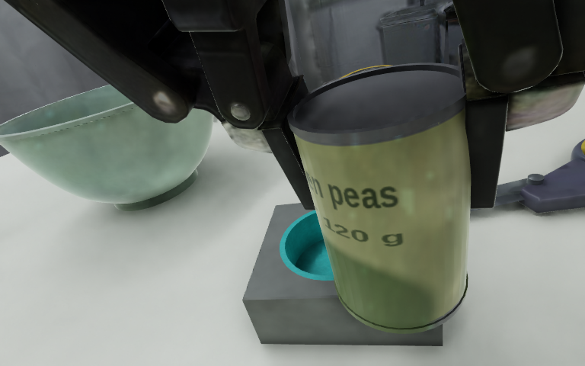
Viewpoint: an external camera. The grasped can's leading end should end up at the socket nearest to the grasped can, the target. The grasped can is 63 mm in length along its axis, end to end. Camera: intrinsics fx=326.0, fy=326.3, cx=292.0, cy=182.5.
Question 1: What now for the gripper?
Tilt the grasped can's upper end 2° right, pivoting on its bottom. Move the grasped can 21.7 mm left and 32.1 mm farther from the camera. Then slide it straight in.

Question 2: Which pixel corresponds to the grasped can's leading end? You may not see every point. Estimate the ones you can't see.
(396, 273)

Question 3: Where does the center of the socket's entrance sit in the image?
(332, 237)

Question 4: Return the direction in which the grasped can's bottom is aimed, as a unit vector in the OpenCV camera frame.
[0.26, 0.83, 0.50]

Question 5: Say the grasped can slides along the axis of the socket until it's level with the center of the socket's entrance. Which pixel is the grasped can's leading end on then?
(398, 289)

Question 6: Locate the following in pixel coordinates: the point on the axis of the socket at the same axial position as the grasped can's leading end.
(329, 224)

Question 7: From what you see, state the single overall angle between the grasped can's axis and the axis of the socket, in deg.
3°
